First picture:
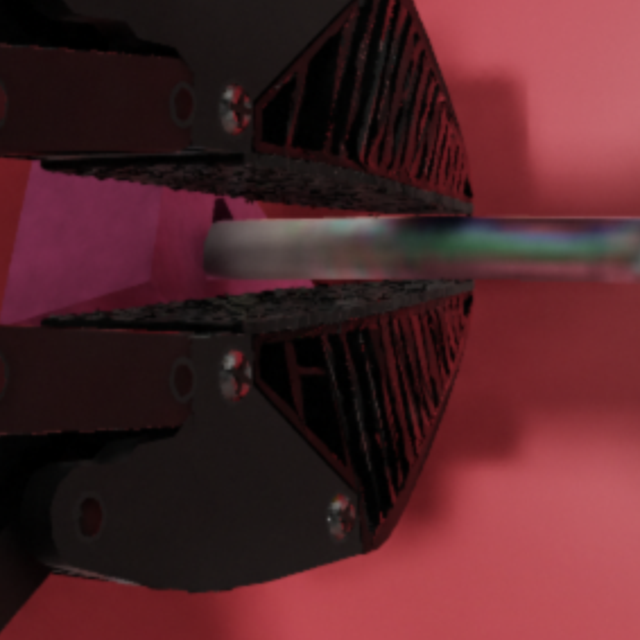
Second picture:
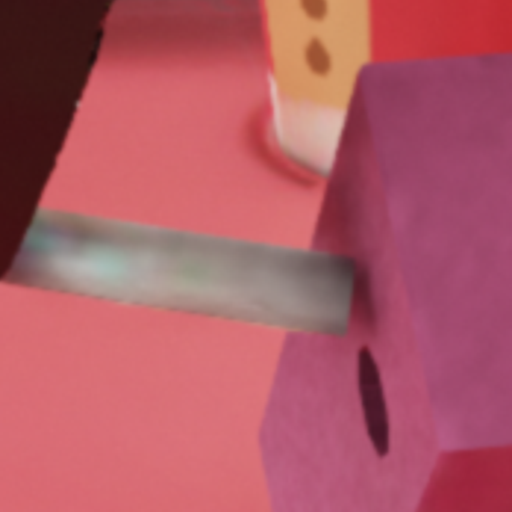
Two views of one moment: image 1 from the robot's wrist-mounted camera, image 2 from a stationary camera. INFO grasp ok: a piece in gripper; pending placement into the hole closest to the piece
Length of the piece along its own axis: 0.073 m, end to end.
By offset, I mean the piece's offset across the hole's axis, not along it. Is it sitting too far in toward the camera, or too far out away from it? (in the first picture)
Too far in toward the camera
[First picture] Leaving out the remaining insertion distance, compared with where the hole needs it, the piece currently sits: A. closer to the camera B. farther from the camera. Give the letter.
A
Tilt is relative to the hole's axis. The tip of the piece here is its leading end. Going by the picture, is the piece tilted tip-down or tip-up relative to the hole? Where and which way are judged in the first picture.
tip-up
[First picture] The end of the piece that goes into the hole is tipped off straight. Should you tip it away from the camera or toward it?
toward
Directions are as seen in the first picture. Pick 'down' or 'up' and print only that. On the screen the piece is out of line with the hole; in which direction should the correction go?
up
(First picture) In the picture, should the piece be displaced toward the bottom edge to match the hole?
No
